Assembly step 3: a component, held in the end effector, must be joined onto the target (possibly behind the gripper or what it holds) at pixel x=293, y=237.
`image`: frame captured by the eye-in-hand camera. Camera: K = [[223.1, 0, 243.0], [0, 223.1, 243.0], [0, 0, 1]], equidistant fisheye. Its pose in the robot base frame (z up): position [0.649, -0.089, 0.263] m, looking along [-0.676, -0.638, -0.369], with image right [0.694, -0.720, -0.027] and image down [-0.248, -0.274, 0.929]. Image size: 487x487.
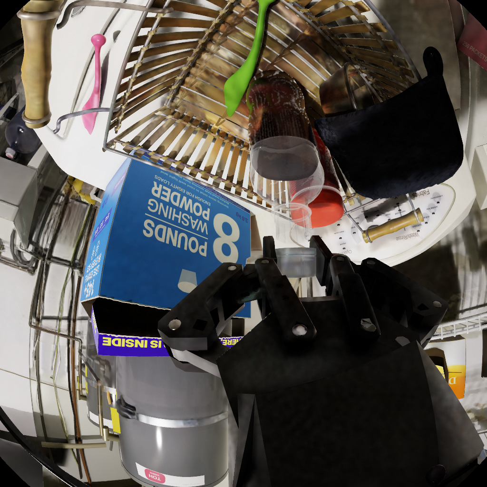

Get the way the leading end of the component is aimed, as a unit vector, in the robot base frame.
[0.17, 0.21, -0.96]

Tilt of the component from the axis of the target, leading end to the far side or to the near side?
near side

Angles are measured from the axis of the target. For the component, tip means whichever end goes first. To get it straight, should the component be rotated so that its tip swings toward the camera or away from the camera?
Away from the camera

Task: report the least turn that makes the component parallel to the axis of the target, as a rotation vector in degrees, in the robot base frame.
[-12, 10, 0]

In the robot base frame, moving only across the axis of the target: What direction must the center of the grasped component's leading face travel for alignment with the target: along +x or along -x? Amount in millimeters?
+x, 1.0 mm

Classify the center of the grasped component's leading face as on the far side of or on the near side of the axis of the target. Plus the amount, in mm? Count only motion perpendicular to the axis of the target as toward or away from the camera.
far side, 1.5 mm
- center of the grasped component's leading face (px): (294, 249)
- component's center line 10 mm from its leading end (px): (294, 263)
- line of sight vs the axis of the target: 67°
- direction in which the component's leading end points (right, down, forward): [0.00, -0.99, 0.11]
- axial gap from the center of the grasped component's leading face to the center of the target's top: 8.4 mm
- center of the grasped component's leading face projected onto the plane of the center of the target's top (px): (293, 238)
